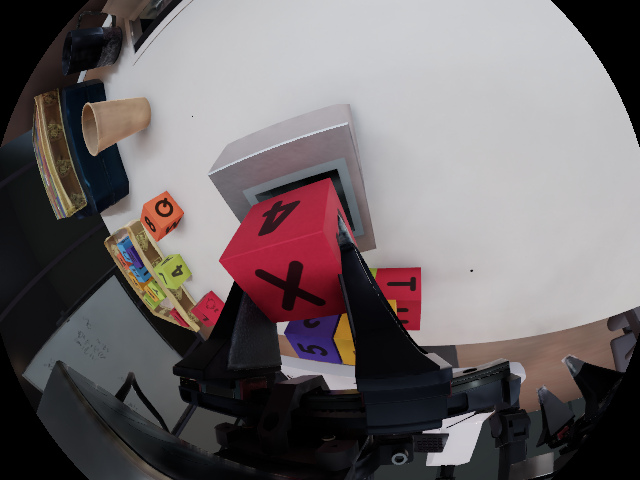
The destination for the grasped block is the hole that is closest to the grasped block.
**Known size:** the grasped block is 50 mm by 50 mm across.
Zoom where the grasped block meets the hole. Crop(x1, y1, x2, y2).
crop(180, 130, 420, 370)
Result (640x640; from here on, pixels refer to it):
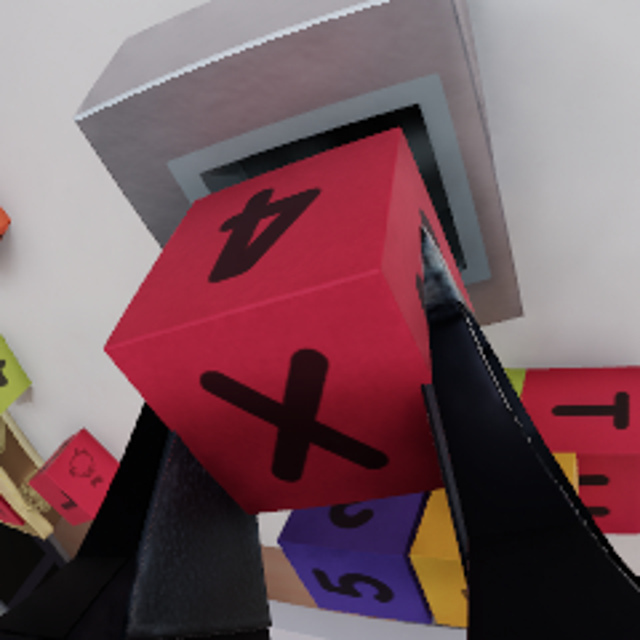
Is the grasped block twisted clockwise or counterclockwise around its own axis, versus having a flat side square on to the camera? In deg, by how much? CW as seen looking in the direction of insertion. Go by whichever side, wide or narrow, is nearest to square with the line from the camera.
counterclockwise, 36°
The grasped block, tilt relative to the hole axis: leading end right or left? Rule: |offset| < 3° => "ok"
right
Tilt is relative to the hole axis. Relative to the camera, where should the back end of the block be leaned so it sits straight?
Away from the camera
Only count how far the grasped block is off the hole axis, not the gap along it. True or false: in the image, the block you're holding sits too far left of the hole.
True
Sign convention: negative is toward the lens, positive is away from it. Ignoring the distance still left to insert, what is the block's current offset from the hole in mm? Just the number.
2
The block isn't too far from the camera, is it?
Yes, it is.
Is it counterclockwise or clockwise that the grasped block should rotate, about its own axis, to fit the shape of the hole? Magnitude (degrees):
clockwise, 5°
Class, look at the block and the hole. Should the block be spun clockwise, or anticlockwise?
clockwise
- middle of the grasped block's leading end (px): (337, 256)
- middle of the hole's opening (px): (342, 223)
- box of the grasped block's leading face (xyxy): [194, 125, 474, 355]
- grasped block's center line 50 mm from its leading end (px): (296, 423)
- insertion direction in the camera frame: [-0.07, -0.71, 0.70]
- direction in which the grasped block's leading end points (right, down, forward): [0.09, -0.61, 0.79]
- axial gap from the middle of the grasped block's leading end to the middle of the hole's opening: 9 mm
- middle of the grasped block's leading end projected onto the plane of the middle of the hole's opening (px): (336, 229)
